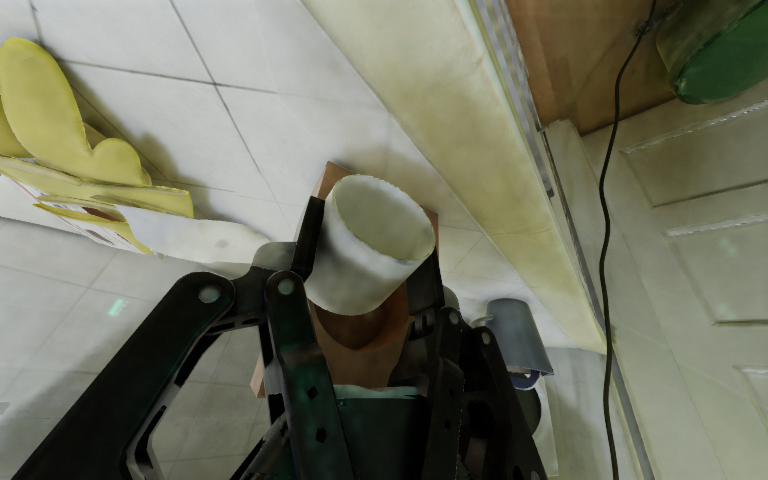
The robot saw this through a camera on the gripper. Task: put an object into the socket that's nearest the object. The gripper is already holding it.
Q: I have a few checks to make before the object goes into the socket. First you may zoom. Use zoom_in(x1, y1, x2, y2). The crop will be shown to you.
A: zoom_in(220, 120, 480, 380)
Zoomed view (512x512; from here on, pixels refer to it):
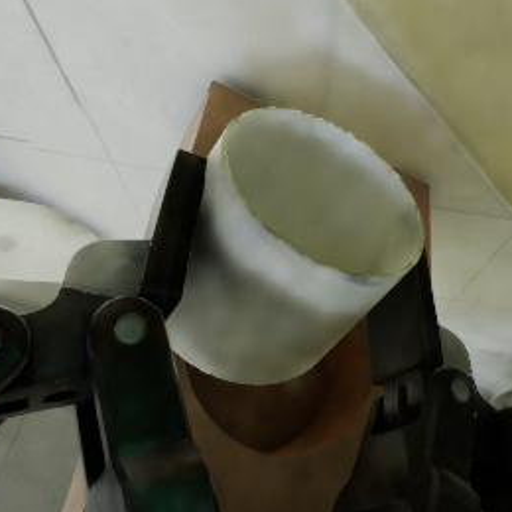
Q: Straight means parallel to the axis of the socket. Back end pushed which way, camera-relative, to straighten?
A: Toward the camera.
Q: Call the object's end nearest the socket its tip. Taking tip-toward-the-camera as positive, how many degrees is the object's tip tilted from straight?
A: 7 degrees
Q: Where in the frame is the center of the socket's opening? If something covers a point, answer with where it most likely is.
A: (288, 350)
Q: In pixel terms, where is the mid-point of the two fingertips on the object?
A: (294, 206)
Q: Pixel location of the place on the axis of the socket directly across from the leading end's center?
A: (298, 346)
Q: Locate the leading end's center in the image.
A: (244, 294)
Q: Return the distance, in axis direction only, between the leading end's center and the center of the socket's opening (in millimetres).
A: 6.9
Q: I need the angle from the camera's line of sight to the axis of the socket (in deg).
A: 29
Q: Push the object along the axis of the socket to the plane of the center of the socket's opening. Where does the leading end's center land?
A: (235, 300)
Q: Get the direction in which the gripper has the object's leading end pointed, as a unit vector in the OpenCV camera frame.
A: [-0.50, 0.55, 0.67]
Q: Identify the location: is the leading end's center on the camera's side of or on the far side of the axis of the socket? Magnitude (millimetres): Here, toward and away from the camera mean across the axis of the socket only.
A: 9.0 mm to the camera's side
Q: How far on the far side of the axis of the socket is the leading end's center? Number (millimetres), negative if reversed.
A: -9.0
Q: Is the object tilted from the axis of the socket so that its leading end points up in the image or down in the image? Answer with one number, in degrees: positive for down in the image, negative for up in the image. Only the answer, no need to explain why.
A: 10
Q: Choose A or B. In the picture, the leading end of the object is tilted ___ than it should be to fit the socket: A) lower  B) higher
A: A
